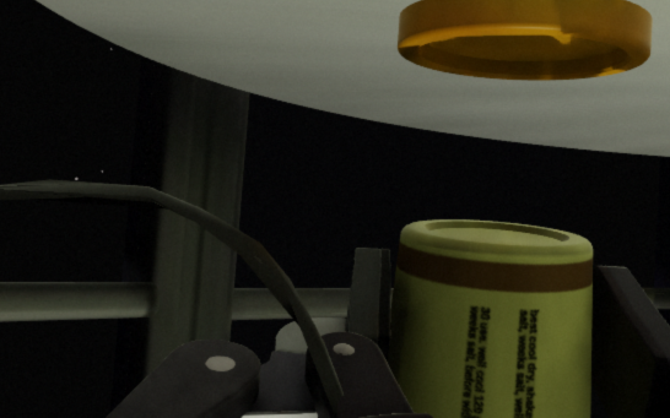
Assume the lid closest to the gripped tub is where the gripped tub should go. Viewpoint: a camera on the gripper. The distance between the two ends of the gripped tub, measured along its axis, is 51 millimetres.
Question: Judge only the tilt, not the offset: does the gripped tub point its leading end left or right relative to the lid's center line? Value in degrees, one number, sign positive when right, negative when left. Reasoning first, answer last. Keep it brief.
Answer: Leading end at [495, 230]
30 mm back along its center line: [485, 378]
If it were straight, that would be at [486, 383]
The difference has a component of 0.9 px left
At about 5.1 px/mm, that's 0.9 / 5.1 = 0.2 mm
Its tail end leans asin(0.2 / 30) = 0° that way
Final answer: 0
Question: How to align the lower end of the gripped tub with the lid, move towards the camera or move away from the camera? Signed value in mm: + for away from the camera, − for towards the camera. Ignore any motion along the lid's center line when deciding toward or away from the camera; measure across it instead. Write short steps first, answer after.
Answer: Leading end at [495, 230], lid at [519, 57]
Gap along the axis ≈ 35.8 mm
Pushed straight in, it lands at [506, 53]
Its miss has a component of 3.8 px towards the camera
Scale that way ≈ 1.05 px/mm
Offset = 3.8 / 1.05 = 3.6 mm
Final answer: 3.6
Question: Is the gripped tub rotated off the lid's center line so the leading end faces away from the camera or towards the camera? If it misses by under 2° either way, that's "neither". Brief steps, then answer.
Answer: Leading end at [495, 230]
30 mm back along its center line: [485, 378]
If it were straight, that would be at [486, 383]
The difference has a component of 3.6 px away from the camera
At about 0.92 px/mm, that's 3.6 / 0.92 = 3.9 mm
Its tail end leans asin(3.9 / 30) = 7° that way, so its leading end points towards the camera
Final answer: Towards
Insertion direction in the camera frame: [0.07, -1.00, 0.06]
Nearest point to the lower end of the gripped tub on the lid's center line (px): [509, 231]
